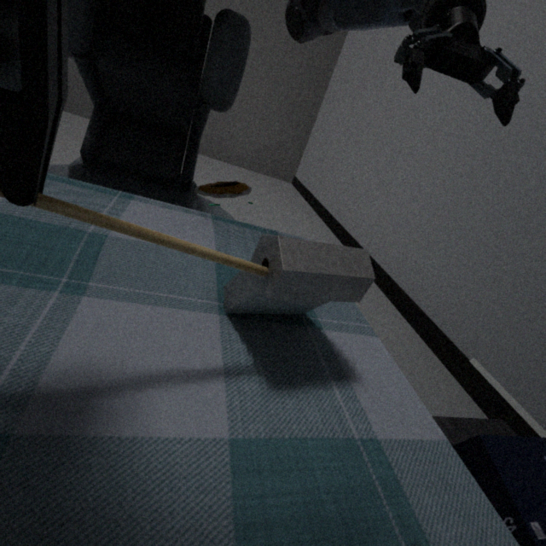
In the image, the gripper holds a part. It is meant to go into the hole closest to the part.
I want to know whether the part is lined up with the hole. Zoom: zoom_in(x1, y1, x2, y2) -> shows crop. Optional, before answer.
zoom_in(190, 230, 290, 330)
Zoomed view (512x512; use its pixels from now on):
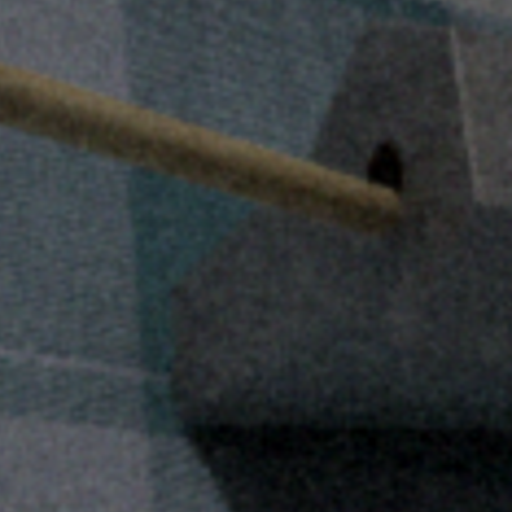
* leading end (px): (388, 215)
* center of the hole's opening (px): (383, 180)
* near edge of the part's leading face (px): (402, 217)
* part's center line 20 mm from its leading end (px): (206, 158)
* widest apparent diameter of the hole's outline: 69 px
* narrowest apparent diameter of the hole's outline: 33 px
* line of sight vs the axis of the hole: 61 deg
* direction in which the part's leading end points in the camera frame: [0.81, 0.26, 0.53]
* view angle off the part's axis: 59 deg
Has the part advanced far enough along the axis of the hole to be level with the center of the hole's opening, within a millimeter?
yes
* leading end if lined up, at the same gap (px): (379, 179)
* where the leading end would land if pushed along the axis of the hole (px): (392, 216)
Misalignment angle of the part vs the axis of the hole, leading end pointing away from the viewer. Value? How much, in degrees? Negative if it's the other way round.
3
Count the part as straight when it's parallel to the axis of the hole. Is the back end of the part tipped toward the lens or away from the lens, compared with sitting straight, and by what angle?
Toward the lens, 3°
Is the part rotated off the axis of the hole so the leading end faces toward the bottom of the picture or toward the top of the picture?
down
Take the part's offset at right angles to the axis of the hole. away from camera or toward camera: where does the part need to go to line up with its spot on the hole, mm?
away from camera, 2.5 mm
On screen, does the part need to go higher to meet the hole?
Yes
